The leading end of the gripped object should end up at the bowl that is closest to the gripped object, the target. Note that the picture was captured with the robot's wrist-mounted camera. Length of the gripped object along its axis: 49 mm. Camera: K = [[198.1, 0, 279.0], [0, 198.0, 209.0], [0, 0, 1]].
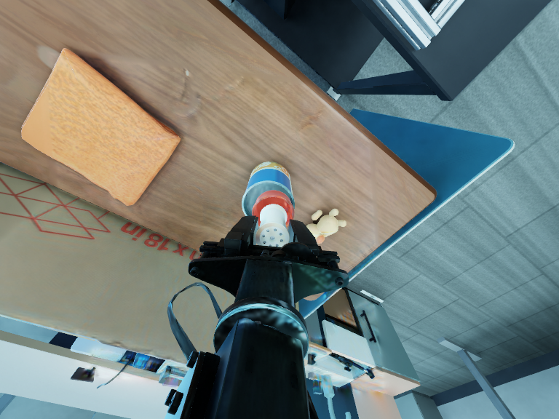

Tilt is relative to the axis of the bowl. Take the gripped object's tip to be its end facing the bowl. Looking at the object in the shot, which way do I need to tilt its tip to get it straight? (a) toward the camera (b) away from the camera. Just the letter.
a
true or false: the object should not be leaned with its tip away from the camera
true
